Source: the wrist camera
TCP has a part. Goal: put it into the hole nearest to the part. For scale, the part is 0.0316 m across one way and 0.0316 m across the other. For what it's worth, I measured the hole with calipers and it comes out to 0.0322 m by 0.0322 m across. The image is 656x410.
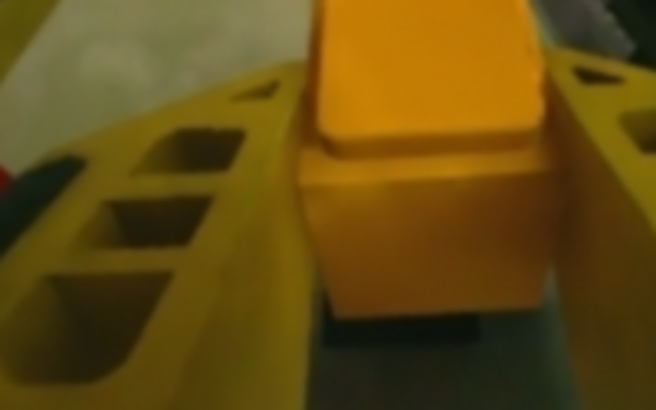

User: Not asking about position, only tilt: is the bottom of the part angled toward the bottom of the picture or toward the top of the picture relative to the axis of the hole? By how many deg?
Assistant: down, 13 deg
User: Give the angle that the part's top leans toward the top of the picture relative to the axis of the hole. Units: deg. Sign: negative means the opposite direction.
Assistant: 13
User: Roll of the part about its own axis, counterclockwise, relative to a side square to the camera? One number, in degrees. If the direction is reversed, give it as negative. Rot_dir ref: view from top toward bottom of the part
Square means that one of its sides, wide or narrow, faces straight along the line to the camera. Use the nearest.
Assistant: 2
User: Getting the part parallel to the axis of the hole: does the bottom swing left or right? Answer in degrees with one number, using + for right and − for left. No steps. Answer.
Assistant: -4
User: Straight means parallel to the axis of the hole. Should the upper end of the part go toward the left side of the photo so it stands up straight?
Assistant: No
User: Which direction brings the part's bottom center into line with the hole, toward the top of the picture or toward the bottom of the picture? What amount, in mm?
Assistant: down, 1.6 mm
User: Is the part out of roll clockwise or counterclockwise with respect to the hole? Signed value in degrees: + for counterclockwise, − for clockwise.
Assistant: 0
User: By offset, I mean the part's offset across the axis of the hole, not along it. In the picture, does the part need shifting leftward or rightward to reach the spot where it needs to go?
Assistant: It needs shifting leftward.
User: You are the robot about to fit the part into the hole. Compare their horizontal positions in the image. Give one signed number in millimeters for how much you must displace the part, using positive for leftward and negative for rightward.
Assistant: +4.1 mm
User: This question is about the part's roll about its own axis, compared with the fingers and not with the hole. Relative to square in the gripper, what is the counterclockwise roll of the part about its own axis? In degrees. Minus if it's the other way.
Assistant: 1
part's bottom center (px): (429, 214)
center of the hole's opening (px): (403, 243)
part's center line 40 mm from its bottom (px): (424, 60)
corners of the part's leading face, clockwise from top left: (340, 139), (507, 129), (541, 308), (333, 319)
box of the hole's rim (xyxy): [311, 155, 500, 347]
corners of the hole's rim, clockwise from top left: (319, 158), (480, 155), (500, 341), (311, 347)
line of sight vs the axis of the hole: 13 deg
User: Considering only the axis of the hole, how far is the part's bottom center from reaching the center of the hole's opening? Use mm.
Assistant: Can't tell exactly when looking along the axis: roughly 7 to 21 mm. A look from the side would settle it.
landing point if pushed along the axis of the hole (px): (424, 234)
